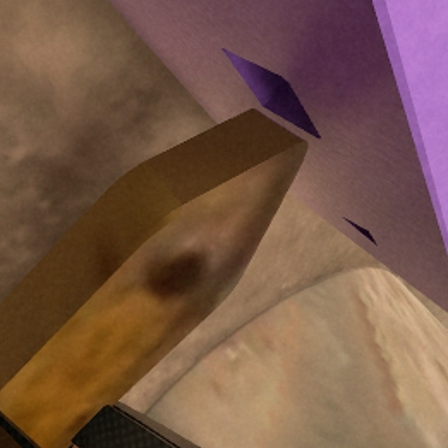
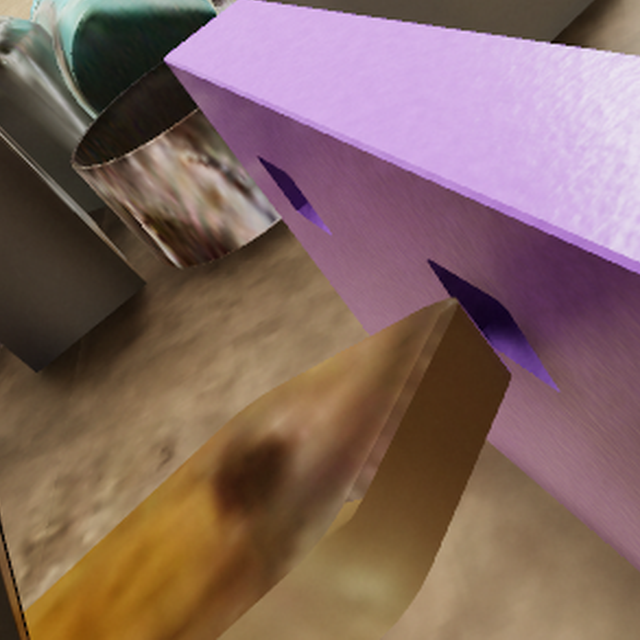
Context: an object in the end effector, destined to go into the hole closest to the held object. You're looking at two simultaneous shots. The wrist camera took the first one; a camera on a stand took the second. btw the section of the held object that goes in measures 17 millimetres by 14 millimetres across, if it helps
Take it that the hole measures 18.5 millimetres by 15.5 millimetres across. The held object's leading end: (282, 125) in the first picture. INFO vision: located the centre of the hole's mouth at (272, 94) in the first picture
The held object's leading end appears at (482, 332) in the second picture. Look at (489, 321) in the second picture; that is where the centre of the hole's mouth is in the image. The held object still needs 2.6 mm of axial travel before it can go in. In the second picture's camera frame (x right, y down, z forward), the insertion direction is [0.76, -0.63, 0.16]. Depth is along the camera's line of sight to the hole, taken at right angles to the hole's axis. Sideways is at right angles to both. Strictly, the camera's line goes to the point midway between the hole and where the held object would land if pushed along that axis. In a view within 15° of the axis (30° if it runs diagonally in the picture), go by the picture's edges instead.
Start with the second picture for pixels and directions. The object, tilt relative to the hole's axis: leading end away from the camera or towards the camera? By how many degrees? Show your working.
If it were straight, the object would be seen about 79° from end-on
It's seen about 80° from end-on
Its back end leans 80 - 79 = 1° away from the camera, so its leading end points towards the camera
=> 1° towards

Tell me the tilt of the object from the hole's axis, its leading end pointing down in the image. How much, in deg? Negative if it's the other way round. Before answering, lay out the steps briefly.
Leading end at (482, 332)
30 mm back along its center line: (296, 513)
If it were straight, that would be at (290, 506)
The difference has a component of 8.9 px down in the image
At about 9.05 px/mm, that's 8.9 / 9.05 = 1.0 mm
Its back end leans asin(1.0 / 30) = 2° that way, so its leading end points up in the image
=> -2

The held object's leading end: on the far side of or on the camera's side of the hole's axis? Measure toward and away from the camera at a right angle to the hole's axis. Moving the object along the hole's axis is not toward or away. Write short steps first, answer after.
The second picture: leading end at (482, 332), hole at (489, 321)
The first picture: leading end at (282, 125), hole at (272, 94)
Let g be the gap along the axis, d the offset away from the second picture's camera, and s the offset downward in the second picture
s ≈ 0.4 mm
In the second picture it looks 1.5 mm out along the axis: 0.98 g + 0.21 d = 1.5
In the first picture it looks 4.9 mm across the axis (right is positive): -0.98 d - 0.19 s = 4.9
Solving: g = 2.6 mm, d = -5.1 mm
=> camera's side

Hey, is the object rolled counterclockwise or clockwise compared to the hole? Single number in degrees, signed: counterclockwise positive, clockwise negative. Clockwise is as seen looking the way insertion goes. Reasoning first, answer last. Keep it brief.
Across its leading end, its midline runs from (453, 293) to (509, 369)
Matched to the hole, that would run from (454, 294) to (508, 368)
So it's rolled about 1° counterclockwise
=> +1
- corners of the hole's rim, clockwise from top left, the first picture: (220, 47), (286, 78), (323, 142), (262, 106)
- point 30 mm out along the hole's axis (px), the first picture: (156, 222)
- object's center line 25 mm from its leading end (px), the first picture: (183, 227)
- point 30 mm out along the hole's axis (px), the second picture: (306, 486)
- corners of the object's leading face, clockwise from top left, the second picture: (445, 289), (461, 299), (518, 375), (501, 363)
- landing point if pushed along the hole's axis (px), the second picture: (498, 318)
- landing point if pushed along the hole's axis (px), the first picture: (292, 114)

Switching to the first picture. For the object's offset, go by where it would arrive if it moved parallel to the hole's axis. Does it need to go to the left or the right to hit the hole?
left

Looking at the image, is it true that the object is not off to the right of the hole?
No

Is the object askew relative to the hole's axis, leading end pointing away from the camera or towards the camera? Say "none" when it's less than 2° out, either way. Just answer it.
none

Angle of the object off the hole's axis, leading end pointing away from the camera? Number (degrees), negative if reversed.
-2
